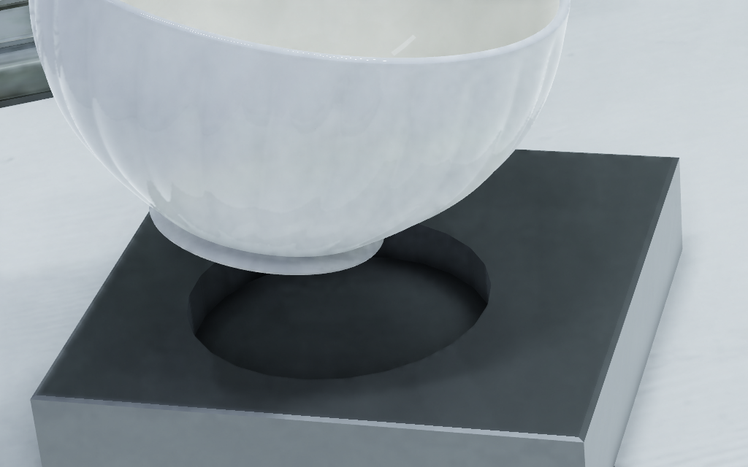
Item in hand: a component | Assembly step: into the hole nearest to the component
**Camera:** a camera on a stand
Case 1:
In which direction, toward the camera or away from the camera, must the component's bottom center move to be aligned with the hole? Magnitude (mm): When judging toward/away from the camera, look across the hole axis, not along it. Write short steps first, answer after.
Bottom at [266, 222], hole at [338, 294]
Gap along the axis ≈ 20.7 mm
Pushed straight in, it lands at [275, 298]
Its miss has a component of 3.5 px away from the camera
Scale that way ≈ 2.22 px/mm
Offset = 3.5 / 2.22 = 1.6 mm
So: 1.6 mm toward
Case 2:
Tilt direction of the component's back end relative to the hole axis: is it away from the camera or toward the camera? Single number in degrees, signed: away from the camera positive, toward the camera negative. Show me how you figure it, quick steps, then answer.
If it were straight, the component would be seen about 60° from end-on
It's seen about 65° from end-on
Its back end leans 65 - 60 = 5° away from the camera, so its bottom points toward the camera
So: +5
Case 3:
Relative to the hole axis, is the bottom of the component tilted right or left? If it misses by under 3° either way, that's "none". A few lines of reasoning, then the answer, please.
Bottom at [266, 222]
50 mm back along its center line: [295, 21]
If it were straight, that would be at [243, 29]
The difference has a component of 52.4 px right
At about 4.49 px/mm, that's 52.4 / 4.49 = 11.7 mm
Its back end leans asin(11.7 / 50) = 14° that way, so its bottom points left
So: Left
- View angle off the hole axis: 58°
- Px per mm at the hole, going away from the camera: 2.2
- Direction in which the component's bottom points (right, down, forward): [-0.14, 0.90, 0.42]
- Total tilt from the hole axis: 14°
